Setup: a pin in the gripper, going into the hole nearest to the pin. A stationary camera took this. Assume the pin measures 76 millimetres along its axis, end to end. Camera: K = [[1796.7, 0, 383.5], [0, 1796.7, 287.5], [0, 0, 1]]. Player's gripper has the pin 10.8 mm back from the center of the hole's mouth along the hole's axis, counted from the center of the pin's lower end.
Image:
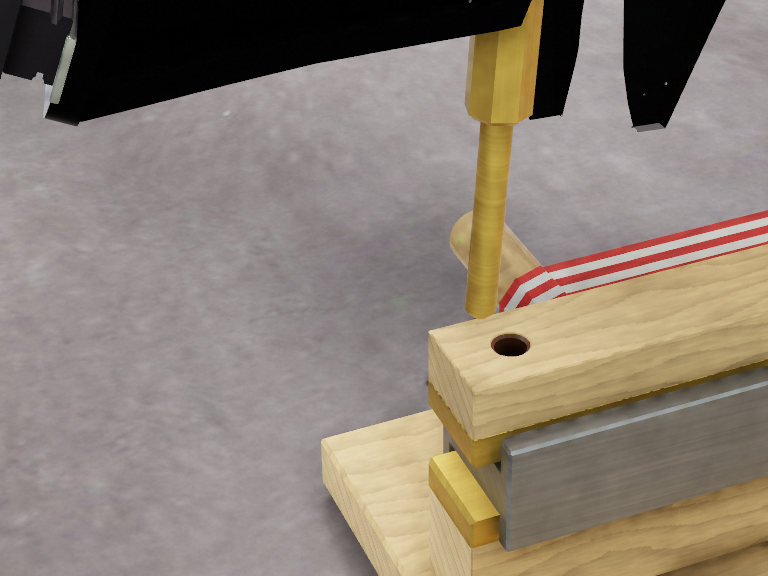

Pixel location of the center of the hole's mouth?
[510, 344]
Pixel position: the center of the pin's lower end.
[479, 314]
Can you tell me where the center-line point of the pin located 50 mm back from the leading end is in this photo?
[501, 73]
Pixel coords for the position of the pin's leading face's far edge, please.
[480, 306]
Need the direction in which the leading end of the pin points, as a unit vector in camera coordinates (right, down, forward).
[-0.05, 0.86, 0.51]
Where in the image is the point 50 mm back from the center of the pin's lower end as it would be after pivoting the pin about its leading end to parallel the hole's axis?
[483, 81]
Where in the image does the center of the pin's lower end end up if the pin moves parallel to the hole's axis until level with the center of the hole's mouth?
[479, 360]
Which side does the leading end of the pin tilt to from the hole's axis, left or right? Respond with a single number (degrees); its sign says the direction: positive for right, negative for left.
-3.6
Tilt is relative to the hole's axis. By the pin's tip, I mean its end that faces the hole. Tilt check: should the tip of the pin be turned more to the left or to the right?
right
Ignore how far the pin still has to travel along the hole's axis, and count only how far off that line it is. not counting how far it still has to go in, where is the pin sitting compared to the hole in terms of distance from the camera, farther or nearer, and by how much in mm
nearer, 5.6 mm
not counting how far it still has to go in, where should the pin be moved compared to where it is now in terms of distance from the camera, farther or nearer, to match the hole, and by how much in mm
farther, 5.6 mm
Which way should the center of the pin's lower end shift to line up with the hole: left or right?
Right
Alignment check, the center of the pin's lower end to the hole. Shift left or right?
Right
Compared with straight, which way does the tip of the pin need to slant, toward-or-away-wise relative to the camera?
Away from the camera
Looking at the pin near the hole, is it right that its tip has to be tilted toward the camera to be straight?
No
